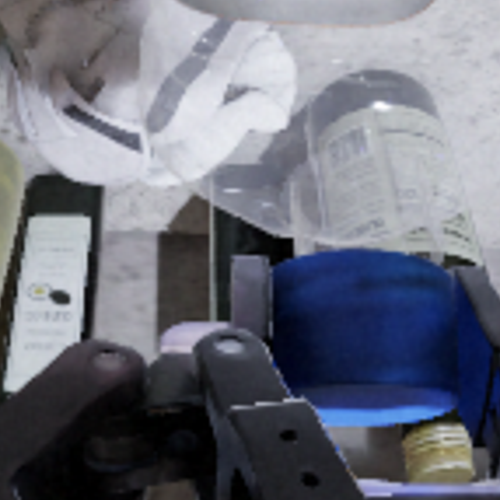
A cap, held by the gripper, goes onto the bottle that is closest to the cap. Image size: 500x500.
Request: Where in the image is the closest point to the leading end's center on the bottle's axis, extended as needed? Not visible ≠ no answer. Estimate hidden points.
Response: [381, 322]
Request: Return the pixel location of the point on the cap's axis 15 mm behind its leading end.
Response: [355, 354]
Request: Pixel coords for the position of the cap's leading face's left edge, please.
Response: [257, 289]
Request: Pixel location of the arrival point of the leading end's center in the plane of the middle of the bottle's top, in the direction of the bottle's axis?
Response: [345, 222]
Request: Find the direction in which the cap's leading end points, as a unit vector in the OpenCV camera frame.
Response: [0.05, -0.93, 0.35]
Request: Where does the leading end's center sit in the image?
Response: [355, 285]
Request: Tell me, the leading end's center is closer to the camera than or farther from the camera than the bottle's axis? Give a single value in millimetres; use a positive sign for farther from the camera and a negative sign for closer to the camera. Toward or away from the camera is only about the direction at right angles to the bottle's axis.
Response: -16.3
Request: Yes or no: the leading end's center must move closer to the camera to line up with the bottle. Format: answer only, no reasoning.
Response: No
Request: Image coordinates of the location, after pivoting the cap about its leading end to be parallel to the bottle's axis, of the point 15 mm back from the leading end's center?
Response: [363, 346]
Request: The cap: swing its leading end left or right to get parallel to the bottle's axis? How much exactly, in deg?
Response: 7 degrees left
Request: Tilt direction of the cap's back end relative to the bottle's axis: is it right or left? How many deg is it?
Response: 7 degrees left
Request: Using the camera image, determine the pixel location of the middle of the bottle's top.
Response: [371, 261]
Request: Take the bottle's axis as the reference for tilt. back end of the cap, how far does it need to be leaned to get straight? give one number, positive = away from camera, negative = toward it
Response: -14°
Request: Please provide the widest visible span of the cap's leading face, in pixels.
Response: 198
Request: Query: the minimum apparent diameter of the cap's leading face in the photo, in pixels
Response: 70
